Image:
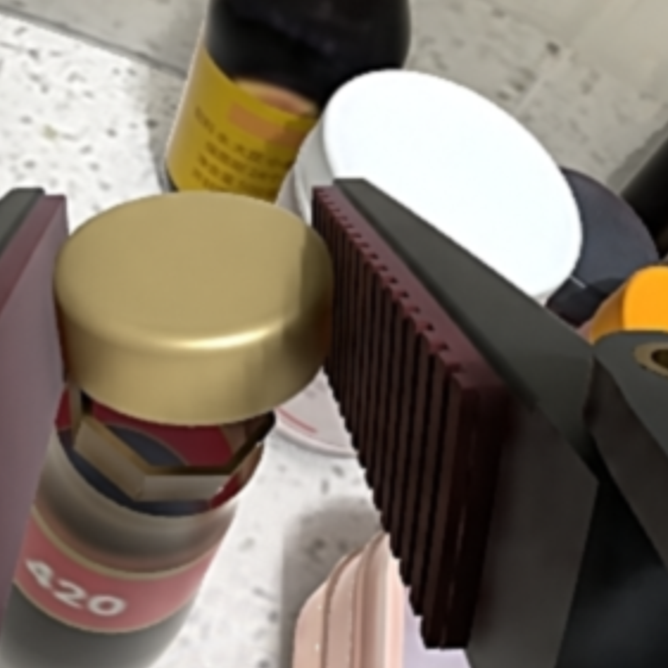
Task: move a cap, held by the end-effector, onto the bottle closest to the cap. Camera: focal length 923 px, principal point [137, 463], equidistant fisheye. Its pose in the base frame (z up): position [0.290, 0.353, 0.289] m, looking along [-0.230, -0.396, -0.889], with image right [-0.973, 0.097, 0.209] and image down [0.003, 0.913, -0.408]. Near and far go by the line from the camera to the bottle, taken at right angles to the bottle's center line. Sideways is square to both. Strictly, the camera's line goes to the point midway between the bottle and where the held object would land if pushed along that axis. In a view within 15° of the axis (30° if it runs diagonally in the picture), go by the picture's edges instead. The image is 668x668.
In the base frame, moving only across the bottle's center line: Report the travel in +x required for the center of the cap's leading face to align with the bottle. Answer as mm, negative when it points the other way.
0.0
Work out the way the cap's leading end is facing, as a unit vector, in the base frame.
[-0.22, 0.36, -0.91]
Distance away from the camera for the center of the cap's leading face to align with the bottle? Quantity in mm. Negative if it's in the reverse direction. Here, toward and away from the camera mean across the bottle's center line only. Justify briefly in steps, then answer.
Leading end at [194, 335], bottle at [177, 384]
Gap along the axis ≈ 9.4 mm
Pushed straight on, it lands at [176, 372]
Its miss has a component of 10.2 px away from the camera
Scale that way ≈ 6.33 px/mm
Offset = 10.2 / 6.33 = 1.6 mm
Answer: -1.6
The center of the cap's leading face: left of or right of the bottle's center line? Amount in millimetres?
left, 0.9 mm
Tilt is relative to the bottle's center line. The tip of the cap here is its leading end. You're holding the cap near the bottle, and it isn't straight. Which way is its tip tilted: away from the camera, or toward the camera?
toward
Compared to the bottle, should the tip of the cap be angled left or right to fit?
Left.
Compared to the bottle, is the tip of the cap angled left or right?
Right.
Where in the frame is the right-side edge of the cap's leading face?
[327, 360]
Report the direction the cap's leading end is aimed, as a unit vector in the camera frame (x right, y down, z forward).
[0.06, 0.70, 0.71]
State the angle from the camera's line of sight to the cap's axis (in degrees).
52°
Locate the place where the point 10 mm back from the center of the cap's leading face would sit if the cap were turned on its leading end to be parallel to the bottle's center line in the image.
[217, 290]
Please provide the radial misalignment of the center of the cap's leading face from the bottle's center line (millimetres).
1.9 mm
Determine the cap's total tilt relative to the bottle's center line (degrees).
25°
